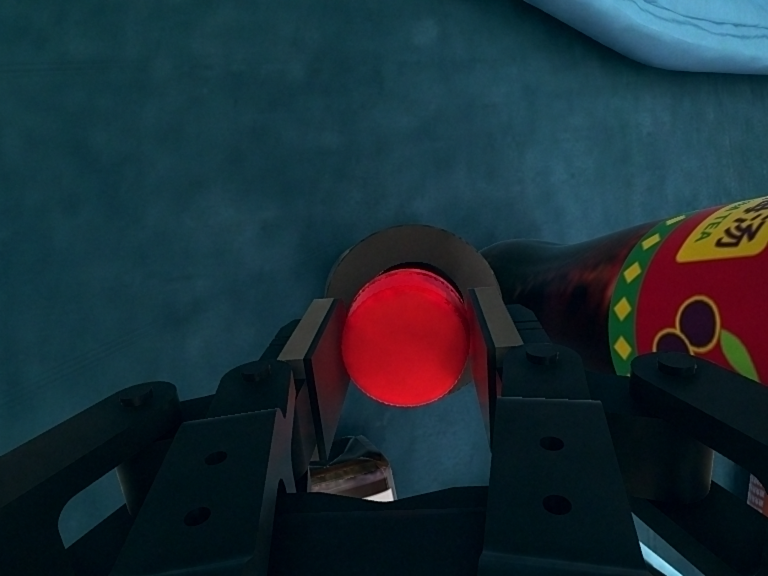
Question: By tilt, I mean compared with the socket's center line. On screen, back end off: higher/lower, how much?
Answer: Lower, 9.8°
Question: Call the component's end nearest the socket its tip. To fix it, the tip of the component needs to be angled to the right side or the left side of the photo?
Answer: It needs to be angled to the right side.
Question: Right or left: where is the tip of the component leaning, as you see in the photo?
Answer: left
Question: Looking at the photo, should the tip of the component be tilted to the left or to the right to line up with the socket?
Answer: To the right.
